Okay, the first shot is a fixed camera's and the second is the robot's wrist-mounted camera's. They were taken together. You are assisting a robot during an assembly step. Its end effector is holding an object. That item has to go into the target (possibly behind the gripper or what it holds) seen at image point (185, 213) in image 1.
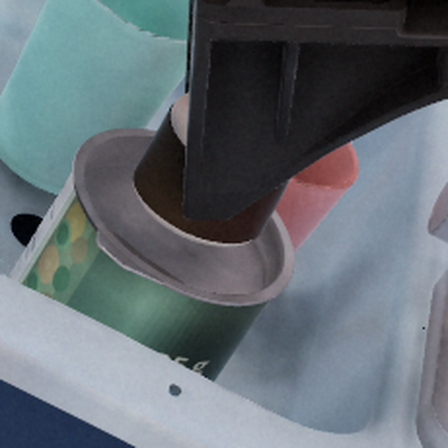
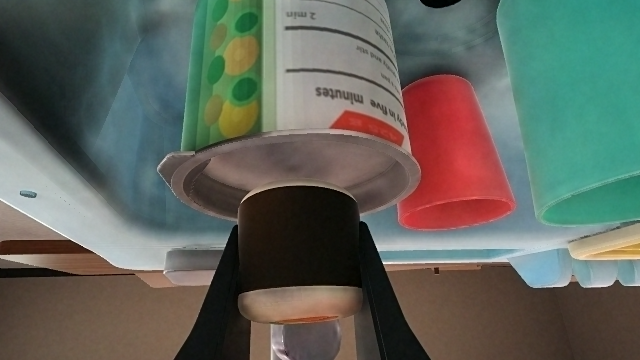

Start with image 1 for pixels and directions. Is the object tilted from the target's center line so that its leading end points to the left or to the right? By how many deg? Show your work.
Leading end at (192, 213)
10 mm back along its center line: (207, 186)
If it were straight, that would be at (209, 187)
The difference has a component of 1.6 px to the left
At about 3.76 px/mm, that's 1.6 / 3.76 = 0.4 mm
Its tail end leans asin(0.4 / 10) = 2° that way, so its leading end points to the right
Answer: right, 2 deg
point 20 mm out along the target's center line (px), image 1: (219, 160)
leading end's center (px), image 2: (298, 197)
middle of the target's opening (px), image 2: (299, 192)
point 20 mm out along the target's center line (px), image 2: (301, 264)
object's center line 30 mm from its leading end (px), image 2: (302, 309)
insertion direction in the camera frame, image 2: [-0.05, -0.92, 0.38]
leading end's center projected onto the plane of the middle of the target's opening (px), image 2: (298, 194)
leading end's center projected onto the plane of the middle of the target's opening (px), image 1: (190, 216)
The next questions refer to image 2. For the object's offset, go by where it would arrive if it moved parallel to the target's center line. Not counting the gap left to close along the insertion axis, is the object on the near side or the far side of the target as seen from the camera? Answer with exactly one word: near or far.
far
